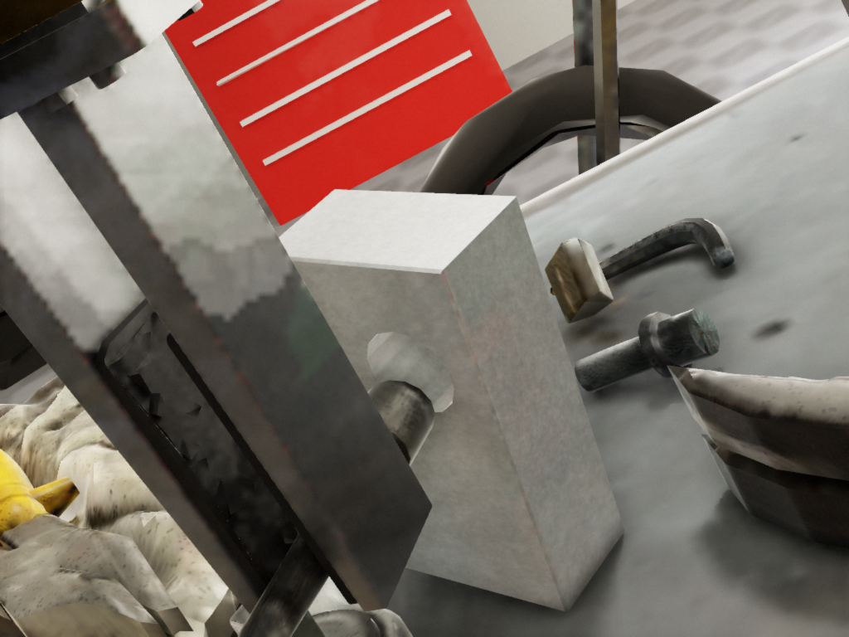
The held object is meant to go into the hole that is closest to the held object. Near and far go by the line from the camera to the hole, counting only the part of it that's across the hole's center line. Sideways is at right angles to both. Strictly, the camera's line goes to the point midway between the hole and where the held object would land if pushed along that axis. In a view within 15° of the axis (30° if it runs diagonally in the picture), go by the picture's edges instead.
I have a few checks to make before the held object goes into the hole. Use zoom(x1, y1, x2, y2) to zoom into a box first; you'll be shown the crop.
zoom(290, 310, 500, 520)
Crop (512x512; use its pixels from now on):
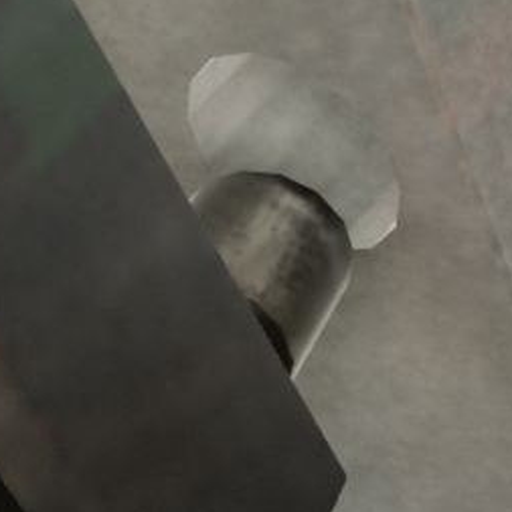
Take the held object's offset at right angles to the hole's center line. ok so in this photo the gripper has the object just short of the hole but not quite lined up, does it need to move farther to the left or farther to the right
farther to the left
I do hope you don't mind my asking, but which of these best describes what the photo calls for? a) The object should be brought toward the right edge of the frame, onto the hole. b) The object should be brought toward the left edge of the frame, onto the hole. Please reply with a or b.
b
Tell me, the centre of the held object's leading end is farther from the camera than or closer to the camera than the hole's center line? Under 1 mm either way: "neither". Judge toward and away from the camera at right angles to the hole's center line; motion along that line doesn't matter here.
farther
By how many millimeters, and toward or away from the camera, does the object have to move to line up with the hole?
3 mm toward the camera.
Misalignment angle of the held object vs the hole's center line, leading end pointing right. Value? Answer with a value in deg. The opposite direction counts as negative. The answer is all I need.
-7.6
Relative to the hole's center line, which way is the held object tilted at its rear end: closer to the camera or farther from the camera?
closer
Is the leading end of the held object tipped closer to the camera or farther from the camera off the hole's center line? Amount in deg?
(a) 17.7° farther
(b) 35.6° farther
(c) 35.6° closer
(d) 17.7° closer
a
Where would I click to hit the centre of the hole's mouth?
x=291, y=153
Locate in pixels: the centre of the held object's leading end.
x=266, y=242
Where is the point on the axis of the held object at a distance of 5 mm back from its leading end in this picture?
x=243, y=281
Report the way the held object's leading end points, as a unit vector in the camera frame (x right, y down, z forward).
[0.31, -0.50, 0.81]
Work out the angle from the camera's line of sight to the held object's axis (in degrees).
40.0
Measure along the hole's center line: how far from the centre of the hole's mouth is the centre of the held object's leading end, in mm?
5 mm
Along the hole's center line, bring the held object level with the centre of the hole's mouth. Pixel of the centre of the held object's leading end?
x=306, y=200
